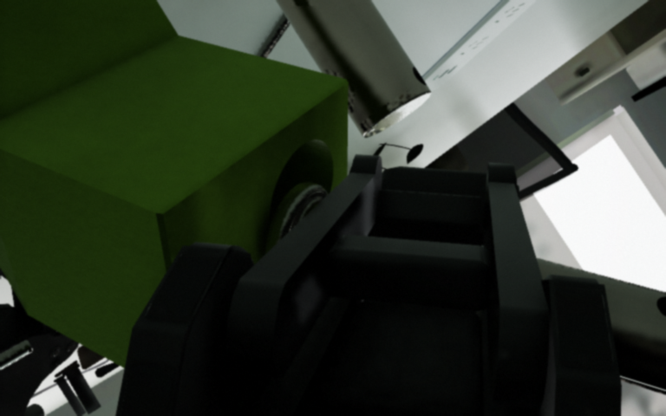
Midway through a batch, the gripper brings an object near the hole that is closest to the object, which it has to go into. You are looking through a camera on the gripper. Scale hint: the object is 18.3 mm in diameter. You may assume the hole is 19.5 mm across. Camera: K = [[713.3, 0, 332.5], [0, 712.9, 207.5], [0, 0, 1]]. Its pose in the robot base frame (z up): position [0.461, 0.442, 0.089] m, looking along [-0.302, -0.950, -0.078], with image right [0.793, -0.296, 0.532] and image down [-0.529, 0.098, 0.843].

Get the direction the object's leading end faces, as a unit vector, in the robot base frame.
[-0.70, -0.12, -0.71]
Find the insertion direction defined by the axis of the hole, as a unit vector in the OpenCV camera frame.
[-0.85, -0.30, 0.43]
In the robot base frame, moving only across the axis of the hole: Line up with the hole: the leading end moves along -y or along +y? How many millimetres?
-y, 2 mm
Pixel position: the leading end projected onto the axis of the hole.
(307, 196)
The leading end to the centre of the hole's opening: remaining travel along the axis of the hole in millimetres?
1 mm
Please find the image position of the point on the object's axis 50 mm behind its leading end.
(597, 323)
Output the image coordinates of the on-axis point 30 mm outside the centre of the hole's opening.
(466, 252)
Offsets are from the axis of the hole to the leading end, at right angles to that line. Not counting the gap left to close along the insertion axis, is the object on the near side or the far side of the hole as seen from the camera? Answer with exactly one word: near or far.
near
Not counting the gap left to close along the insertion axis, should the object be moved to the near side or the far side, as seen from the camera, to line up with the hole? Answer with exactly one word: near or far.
far
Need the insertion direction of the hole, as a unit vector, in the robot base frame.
[-0.64, -0.19, -0.74]
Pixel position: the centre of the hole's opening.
(303, 195)
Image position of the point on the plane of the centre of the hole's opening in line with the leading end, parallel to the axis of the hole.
(286, 231)
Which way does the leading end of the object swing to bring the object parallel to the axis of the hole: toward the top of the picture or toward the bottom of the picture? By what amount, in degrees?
up, 4°
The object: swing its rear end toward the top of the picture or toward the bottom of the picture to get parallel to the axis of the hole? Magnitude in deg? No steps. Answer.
down, 4°
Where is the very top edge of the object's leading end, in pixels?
(306, 181)
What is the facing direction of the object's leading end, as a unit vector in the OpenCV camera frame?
[-0.89, -0.24, 0.38]
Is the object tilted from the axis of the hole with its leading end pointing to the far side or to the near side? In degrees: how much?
near side, 3°
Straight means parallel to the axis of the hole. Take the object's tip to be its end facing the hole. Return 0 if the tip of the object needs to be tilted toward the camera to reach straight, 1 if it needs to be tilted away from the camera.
1
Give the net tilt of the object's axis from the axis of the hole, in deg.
5°
